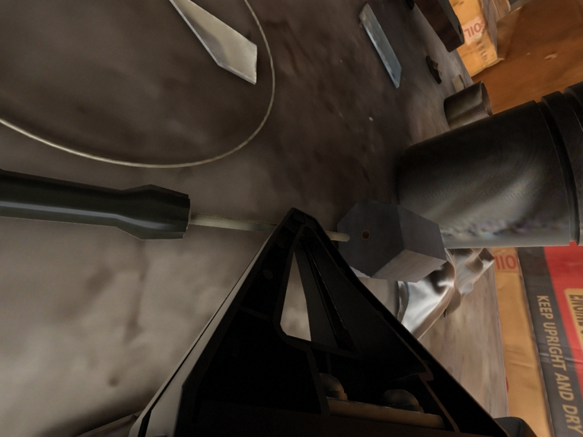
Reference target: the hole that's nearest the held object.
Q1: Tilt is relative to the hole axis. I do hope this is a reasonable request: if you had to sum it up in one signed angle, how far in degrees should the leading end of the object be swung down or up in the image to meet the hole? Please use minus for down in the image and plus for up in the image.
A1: -5°

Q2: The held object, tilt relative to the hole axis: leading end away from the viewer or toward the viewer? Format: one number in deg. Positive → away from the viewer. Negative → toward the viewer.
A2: 1
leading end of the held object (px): (350, 238)
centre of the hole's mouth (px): (365, 234)
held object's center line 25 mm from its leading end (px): (314, 233)
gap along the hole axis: 12.6 mm
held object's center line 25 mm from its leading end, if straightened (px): (315, 229)
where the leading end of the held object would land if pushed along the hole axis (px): (364, 241)
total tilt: 5°
